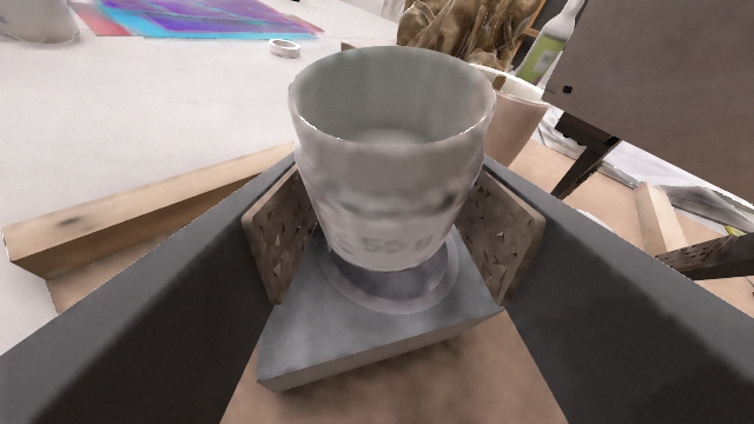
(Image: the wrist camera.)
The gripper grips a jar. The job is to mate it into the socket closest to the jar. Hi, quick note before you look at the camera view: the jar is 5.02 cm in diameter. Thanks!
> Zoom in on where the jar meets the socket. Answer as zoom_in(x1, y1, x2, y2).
zoom_in(180, 0, 510, 330)
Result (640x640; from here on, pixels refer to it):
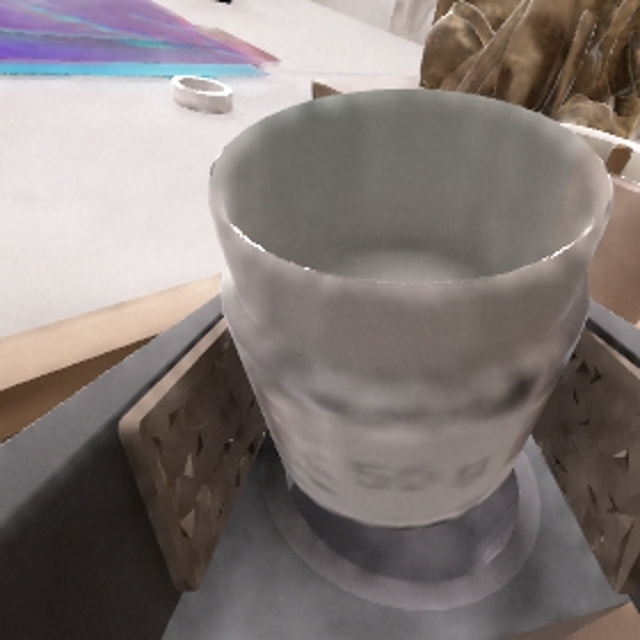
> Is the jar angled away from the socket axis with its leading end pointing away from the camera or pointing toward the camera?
away
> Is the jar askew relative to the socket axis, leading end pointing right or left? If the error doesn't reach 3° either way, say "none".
right
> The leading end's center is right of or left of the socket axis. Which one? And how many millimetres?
left, 5.7 mm
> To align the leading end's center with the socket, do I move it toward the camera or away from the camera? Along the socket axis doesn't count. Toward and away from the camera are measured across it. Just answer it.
toward
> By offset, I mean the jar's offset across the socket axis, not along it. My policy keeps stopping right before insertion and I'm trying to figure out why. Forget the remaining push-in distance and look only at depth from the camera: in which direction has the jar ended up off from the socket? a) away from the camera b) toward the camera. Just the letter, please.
a
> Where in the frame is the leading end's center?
(397, 415)
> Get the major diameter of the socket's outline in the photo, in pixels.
243 px
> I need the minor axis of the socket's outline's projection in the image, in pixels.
192 px
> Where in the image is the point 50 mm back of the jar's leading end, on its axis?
(407, 165)
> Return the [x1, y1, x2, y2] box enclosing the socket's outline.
[284, 378, 518, 582]
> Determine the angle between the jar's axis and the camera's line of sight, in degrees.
35°
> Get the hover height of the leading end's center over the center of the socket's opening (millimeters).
10.1 mm
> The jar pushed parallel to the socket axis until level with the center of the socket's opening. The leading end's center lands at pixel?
(386, 445)
